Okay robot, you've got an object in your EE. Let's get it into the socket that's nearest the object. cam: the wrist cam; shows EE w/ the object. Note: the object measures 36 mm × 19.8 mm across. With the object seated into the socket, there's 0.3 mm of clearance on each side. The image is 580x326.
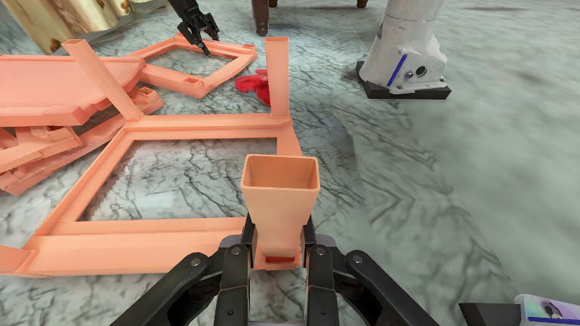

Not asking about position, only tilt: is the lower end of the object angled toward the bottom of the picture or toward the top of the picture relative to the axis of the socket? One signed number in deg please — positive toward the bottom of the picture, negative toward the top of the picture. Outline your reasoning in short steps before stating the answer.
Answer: Lower end at [279, 247]
50 mm back along its center line: [279, 235]
If it were straight, that would be at [276, 233]
The difference has a component of 1.5 px toward the bottom of the picture
At about 1.08 px/mm, that's 1.5 / 1.08 = 1.4 mm
Its upper end leans asin(1.4 / 50) = 2° that way, so its lower end points toward the top of the picture
So: -2
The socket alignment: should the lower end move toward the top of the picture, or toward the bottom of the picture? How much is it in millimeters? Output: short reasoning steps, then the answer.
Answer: Lower end at [279, 247], socket at [279, 252]
Gap along the axis ≈ 3.8 mm
Pushed straight in, it lands at [279, 248]
Its miss has a component of 4.5 px toward the top of the picture
Scale that way ≈ 0.92 px/mm
Offset = 4.5 / 0.92 = 4.9 mm
So: Down, 4.9 mm
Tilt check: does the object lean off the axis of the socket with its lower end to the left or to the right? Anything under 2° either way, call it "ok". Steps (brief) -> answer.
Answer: Lower end at [279, 247]
50 mm back along its center line: [279, 235]
If it were straight, that would be at [276, 233]
The difference has a component of 2.9 px to the right
At about 1.05 px/mm, that's 2.9 / 1.05 = 2.8 mm
Its upper end leans asin(2.8 / 50) = 3° that way, so its lower end points to the left
So: Left
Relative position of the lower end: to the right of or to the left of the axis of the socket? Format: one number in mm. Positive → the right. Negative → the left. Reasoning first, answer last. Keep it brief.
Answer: Lower end at [279, 247], socket at [279, 252]
Gap along the axis ≈ 3.8 mm
Pushed straight in, it lands at [279, 248]
Its miss has a component of 0.3 px to the left
Scale that way ≈ 0.85 px/mm
Offset = 0.3 / 0.85 = 0.4 mm
So: -0.4
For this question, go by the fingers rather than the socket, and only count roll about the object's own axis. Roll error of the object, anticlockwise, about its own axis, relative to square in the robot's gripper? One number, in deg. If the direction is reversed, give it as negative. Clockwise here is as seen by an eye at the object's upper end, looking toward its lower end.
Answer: -2
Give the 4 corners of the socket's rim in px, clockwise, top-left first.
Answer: [264, 243], [294, 242], [295, 261], [262, 263]
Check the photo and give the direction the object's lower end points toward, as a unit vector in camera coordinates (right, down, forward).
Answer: [-0.05, 0.60, 0.80]
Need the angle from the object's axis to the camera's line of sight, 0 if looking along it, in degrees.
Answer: 12°
